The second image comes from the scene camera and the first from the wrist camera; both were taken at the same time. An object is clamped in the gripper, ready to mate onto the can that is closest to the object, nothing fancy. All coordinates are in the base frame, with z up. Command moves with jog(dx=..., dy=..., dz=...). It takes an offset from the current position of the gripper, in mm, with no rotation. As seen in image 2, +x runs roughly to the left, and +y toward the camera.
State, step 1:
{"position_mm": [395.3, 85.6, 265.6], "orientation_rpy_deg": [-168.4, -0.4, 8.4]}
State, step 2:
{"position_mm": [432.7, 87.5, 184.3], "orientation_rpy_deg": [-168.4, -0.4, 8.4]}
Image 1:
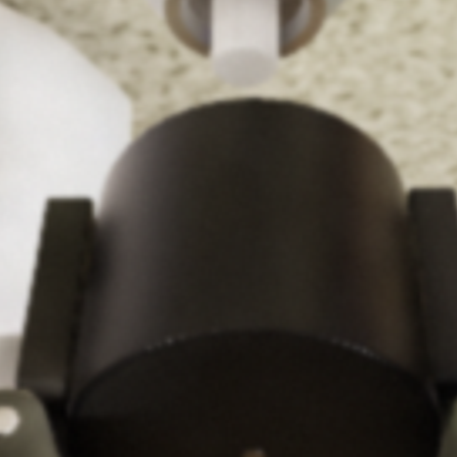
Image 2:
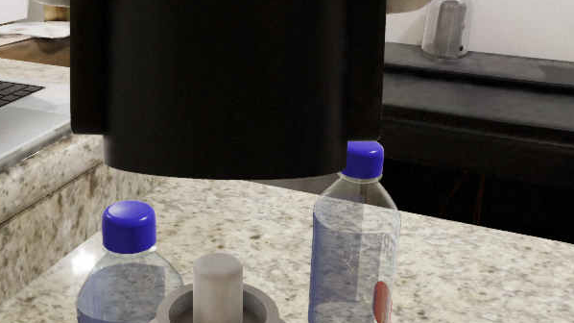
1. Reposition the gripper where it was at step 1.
jog(dx=-37.4, dy=-1.9, dz=81.3)

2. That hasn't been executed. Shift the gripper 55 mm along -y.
jog(dx=0.0, dy=-55.0, dz=0.0)

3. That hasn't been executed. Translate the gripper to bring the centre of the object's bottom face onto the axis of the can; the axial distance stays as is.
jog(dx=2.4, dy=-5.9, dz=0.0)
